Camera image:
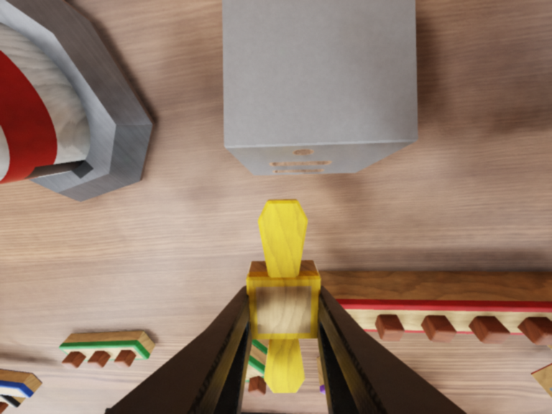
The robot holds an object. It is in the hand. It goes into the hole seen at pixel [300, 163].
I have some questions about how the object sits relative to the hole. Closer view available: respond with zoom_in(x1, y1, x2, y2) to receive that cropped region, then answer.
zoom_in(100, 110, 400, 410)
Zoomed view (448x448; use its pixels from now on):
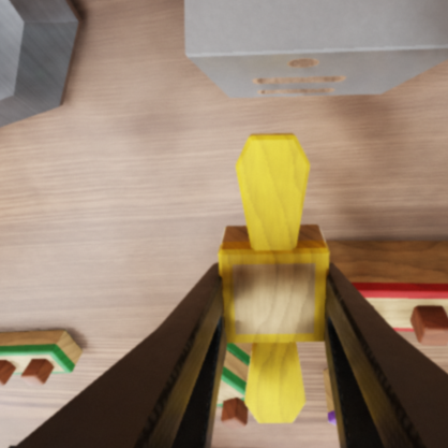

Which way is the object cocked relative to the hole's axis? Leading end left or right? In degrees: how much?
right, 1°

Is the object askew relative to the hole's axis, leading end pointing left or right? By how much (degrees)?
right, 1°

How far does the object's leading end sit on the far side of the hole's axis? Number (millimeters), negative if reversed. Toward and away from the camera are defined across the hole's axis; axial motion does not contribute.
3.7

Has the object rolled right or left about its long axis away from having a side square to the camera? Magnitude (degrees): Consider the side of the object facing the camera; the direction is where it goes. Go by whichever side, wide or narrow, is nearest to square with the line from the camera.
right, 2°

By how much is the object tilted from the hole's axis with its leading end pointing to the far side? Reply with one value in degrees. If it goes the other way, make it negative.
-13

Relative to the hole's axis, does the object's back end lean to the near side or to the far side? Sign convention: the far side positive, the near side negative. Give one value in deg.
13

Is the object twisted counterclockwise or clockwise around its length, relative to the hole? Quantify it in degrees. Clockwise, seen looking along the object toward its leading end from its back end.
clockwise, 3°

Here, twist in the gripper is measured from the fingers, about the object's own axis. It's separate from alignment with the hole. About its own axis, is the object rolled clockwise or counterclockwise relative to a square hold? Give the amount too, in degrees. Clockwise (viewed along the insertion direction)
clockwise, 2°

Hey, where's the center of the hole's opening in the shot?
[298, 80]

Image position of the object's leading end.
[272, 134]

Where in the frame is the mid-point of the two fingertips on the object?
[273, 278]

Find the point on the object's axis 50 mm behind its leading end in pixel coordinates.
[274, 297]

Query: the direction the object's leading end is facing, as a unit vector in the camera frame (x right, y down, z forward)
[-0.02, -0.98, -0.21]

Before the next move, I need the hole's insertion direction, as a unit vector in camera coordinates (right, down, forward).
[-0.01, -1.00, 0.01]

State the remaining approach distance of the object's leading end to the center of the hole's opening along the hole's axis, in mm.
13.3 mm

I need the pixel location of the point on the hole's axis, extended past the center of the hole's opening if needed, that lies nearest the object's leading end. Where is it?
[299, 133]

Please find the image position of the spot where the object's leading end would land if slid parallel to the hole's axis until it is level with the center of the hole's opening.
[271, 84]

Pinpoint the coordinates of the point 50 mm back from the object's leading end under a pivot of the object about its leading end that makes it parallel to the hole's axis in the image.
[275, 323]
